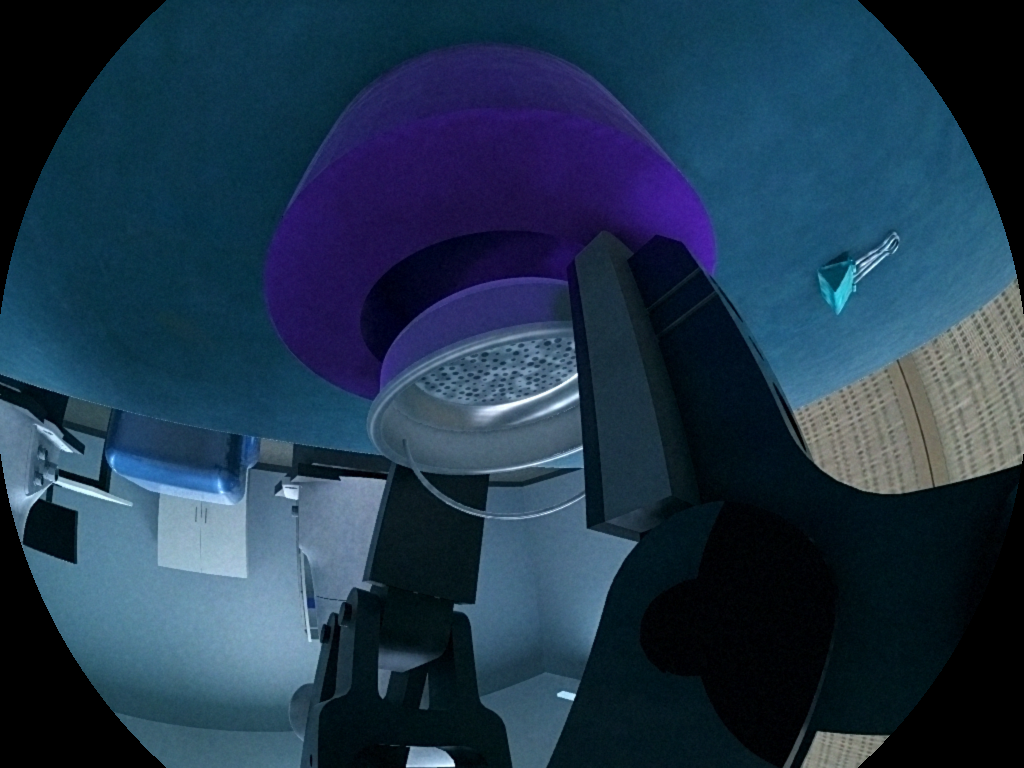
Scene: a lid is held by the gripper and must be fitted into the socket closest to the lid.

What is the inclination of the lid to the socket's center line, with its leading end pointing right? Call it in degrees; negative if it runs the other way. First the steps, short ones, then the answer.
Leading end at (505, 355)
30 mm back along its center line: (541, 510)
If it were straight, that would be at (525, 515)
The difference has a component of 15.7 px right
At about 6.22 px/mm, that's 15.7 / 6.22 = 2.5 mm
Its back end leans asin(2.5 / 30) = 5° that way, so its leading end points left
Answer: -5
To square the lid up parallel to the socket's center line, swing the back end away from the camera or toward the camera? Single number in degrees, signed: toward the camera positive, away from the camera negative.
-5
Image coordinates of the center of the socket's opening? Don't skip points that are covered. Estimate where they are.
(496, 333)
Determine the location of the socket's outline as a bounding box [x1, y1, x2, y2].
[360, 230, 627, 389]
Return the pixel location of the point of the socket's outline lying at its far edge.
(503, 387)
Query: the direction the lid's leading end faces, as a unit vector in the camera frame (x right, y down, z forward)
[-0.19, -0.85, 0.50]
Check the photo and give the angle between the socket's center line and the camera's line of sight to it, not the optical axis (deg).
57
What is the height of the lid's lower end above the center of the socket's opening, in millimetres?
5.3
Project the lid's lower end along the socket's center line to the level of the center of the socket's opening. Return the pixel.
(503, 332)
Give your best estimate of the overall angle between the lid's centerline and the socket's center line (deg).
7
